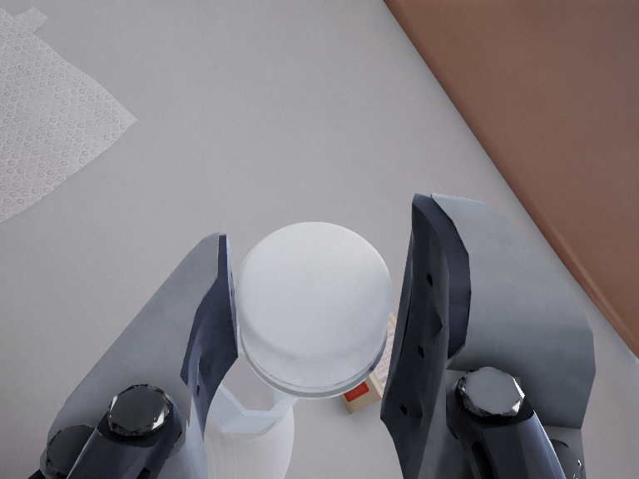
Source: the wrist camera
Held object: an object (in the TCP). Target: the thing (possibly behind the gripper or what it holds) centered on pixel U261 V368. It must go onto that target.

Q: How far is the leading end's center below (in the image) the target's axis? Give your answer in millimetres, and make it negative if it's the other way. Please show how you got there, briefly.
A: Leading end at (313, 327), target at (261, 368)
Gap along the axis ≈ 30.2 mm
Pushed straight on, it lands at (262, 368)
Its miss has a component of 0.2 px toward the bottom of the picture
Scale that way ≈ 3.77 px/mm
Offset = 0.2 / 3.77 = 0.1 mm
So: 0.1
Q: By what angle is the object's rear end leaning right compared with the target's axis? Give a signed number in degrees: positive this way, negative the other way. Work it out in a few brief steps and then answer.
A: Leading end at (313, 327)
20 mm back along its center line: (312, 286)
If it were straight, that would be at (357, 291)
The difference has a component of 41.3 px left
At about 4.69 px/mm, that's 41.3 / 4.69 = 8.8 mm
Its rear end leans asin(8.8 / 20) = 26° that way, so its leading end points right
So: -26
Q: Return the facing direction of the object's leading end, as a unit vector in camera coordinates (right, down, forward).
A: [0.00, 0.51, 0.86]
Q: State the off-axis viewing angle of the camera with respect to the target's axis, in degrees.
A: 28 degrees
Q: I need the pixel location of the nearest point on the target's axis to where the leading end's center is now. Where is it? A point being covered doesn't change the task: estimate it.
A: (312, 326)
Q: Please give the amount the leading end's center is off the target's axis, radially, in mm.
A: 0.3 mm
